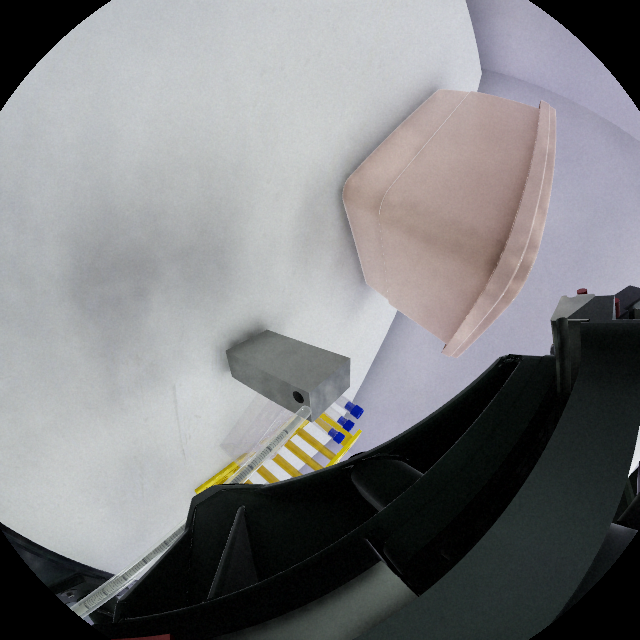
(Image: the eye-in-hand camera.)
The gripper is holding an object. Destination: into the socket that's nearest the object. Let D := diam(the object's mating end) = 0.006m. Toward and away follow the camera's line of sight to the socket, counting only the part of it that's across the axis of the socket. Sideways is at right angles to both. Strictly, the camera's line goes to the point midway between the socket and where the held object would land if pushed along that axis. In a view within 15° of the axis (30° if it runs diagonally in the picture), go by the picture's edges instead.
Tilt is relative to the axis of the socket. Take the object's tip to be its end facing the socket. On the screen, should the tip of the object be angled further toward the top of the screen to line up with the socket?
No
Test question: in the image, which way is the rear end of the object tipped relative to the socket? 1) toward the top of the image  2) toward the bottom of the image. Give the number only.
2
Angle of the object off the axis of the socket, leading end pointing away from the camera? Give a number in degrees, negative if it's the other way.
1
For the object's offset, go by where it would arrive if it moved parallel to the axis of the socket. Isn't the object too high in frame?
No
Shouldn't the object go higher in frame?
Yes
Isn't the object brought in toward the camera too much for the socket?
Yes
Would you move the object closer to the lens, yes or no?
No
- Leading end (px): (308, 408)
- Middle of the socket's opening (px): (298, 397)
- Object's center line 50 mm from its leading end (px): (242, 475)
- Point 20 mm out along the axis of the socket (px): (273, 417)
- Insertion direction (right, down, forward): [0.60, -0.35, 0.72]
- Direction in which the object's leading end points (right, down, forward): [0.54, -0.39, 0.75]
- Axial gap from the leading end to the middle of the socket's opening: 4.6 mm
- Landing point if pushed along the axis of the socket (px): (313, 403)
